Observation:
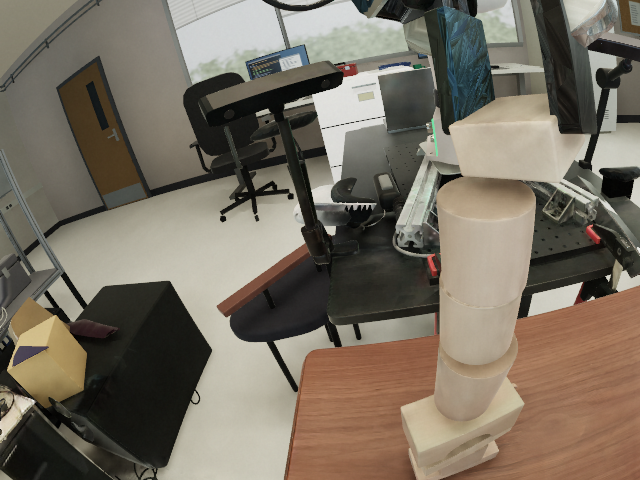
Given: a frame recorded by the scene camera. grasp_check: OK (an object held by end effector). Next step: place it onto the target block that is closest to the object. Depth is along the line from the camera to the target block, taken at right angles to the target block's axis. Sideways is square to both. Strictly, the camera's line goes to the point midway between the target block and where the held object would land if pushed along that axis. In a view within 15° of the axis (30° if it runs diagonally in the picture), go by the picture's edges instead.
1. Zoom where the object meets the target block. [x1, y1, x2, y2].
[370, 50, 640, 320]
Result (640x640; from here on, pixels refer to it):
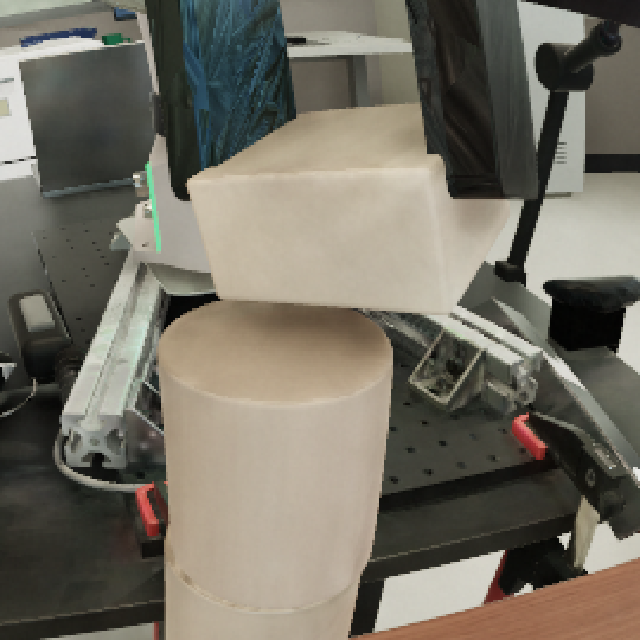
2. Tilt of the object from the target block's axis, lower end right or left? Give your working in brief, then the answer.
Lower end at [373, 255]
10 mm back along its center line: [358, 175]
If it were straight, that would be at [373, 173]
The difference has a component of 15.0 px left
At about 8.29 px/mm, that's 15.0 / 8.29 = 1.8 mm
Its top leans asin(1.8 / 10) = 10° that way, so its lower end points right
Answer: right
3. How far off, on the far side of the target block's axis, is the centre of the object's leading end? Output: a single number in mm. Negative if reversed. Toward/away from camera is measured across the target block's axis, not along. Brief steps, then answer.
Lower end at [373, 255], target block at [275, 339]
Gap along the axis ≈ 7.9 mm
Pushed straight on, it lands at [372, 316]
Its miss has a component of 28.4 px farther from the camera
Scale that way ≈ 3.53 px/mm
Offset = 28.4 / 3.53 = 8.0 mm
Answer: 8.0
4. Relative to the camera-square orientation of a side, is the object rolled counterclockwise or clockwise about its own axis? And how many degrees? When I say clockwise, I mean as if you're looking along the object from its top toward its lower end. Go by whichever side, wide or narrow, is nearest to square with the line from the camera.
clockwise, 25 degrees
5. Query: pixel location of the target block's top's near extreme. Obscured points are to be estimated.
[265, 402]
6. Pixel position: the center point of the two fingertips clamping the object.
[358, 198]
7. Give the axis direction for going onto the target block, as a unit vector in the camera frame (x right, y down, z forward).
[0.24, 0.83, 0.50]
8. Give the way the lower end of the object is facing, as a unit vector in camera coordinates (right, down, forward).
[0.39, 0.82, 0.41]
